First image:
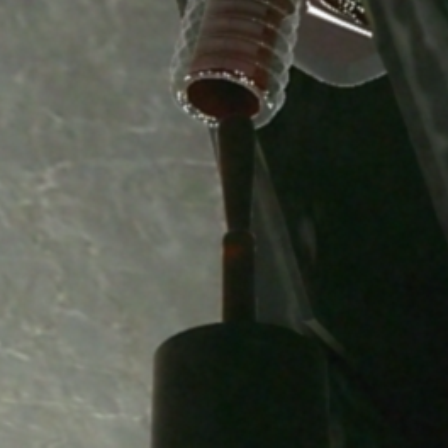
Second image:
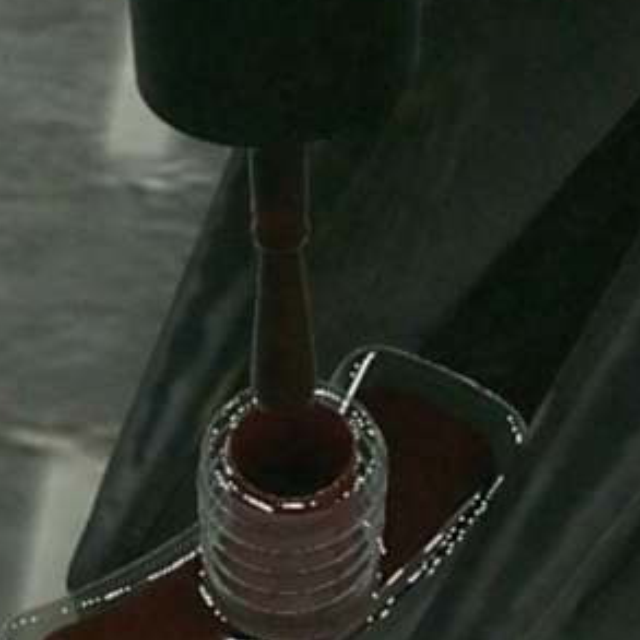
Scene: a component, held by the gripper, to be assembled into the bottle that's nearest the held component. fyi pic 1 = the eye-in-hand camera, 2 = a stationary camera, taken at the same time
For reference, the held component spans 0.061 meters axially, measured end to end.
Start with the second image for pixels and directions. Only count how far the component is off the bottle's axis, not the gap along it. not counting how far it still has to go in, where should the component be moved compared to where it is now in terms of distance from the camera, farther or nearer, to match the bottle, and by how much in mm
nearer, 2 mm

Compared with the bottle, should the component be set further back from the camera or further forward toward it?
Further forward

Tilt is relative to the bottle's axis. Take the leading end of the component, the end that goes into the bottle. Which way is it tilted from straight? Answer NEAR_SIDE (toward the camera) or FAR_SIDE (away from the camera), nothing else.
NEAR_SIDE

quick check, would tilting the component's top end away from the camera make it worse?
yes

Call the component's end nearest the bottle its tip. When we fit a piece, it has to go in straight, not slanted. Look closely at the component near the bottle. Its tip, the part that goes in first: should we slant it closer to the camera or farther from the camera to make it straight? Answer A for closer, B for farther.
B

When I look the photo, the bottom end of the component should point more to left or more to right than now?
left
